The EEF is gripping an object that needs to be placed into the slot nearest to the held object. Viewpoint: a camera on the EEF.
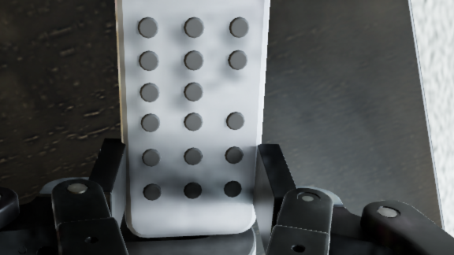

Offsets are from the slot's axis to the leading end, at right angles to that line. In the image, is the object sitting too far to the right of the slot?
Yes

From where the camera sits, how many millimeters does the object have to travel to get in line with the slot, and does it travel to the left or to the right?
16 mm, to the left

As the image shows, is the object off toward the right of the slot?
Yes

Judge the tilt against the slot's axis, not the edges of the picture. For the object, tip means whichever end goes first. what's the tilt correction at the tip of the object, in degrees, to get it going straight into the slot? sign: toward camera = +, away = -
+4°

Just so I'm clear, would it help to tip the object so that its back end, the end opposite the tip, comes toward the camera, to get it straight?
No

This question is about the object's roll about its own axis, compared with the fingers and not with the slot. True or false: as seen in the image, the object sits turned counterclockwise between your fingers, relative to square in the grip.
True

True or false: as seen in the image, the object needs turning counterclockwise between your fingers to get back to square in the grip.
False

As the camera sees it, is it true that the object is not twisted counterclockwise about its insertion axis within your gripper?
No
